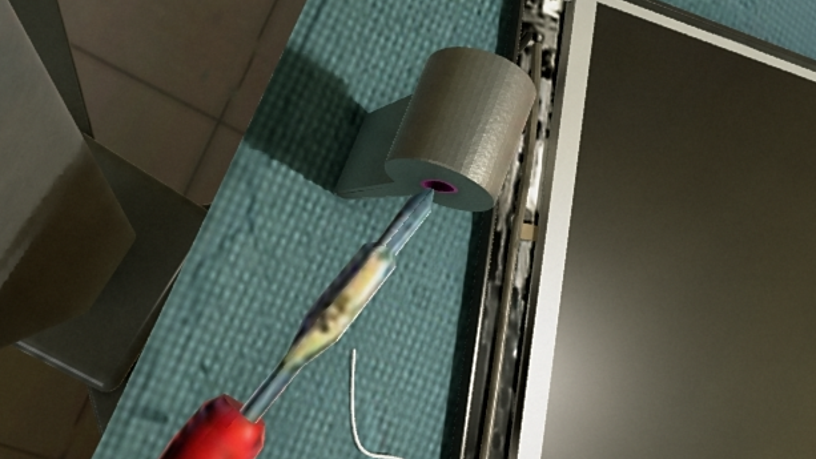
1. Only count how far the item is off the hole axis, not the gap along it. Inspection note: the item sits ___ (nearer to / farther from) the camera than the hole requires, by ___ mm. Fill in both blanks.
Nearer to, 3.7 mm
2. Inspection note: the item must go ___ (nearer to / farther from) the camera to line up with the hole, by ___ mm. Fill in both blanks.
Farther from, 3.7 mm
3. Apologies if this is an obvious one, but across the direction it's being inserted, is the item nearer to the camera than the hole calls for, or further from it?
nearer
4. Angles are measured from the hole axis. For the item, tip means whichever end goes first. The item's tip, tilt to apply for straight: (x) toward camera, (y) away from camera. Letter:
y
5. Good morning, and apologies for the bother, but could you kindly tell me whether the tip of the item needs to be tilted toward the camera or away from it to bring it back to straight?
Away
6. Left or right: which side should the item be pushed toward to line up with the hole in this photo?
right
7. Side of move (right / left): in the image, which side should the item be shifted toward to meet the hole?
Right
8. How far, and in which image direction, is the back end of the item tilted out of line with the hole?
15° to the left
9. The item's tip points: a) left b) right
b
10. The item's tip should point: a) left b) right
a
